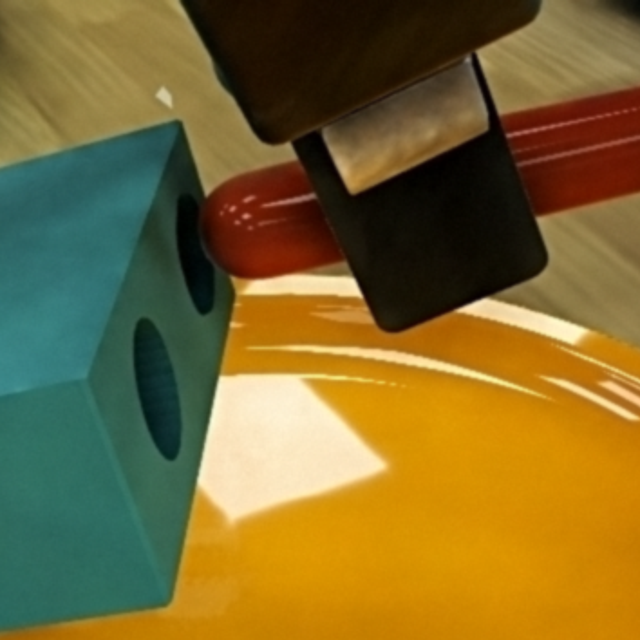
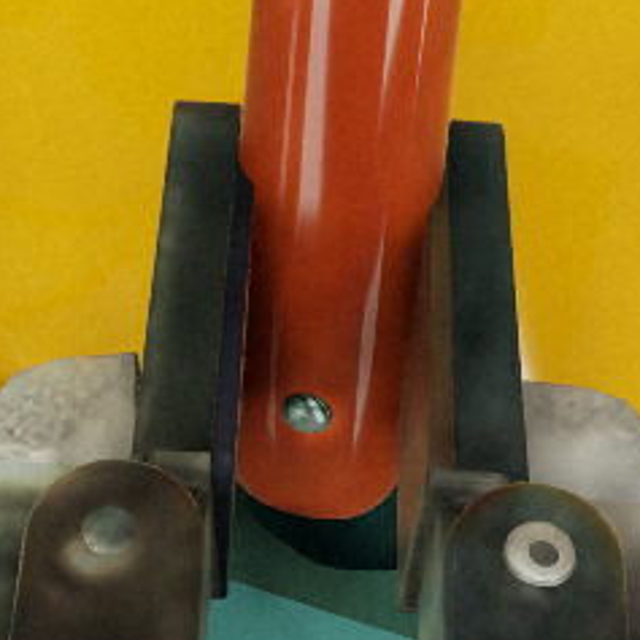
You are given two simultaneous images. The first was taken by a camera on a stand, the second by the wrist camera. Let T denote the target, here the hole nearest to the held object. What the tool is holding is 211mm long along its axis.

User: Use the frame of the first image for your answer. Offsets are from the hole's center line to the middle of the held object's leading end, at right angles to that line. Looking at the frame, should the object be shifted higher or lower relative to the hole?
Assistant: Lower
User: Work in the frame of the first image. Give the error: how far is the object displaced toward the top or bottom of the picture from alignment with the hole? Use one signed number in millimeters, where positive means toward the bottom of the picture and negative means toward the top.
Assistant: -1.8 mm
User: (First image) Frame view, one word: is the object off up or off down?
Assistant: up
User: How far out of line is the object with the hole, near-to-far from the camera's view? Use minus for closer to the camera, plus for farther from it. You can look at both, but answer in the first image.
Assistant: +2.4 mm
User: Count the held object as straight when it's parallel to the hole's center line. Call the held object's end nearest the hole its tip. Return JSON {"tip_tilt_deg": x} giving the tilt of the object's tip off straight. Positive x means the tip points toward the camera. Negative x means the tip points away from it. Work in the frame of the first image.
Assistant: {"tip_tilt_deg": 13}
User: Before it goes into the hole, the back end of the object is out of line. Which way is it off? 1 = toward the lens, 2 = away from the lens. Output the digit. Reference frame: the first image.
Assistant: 2
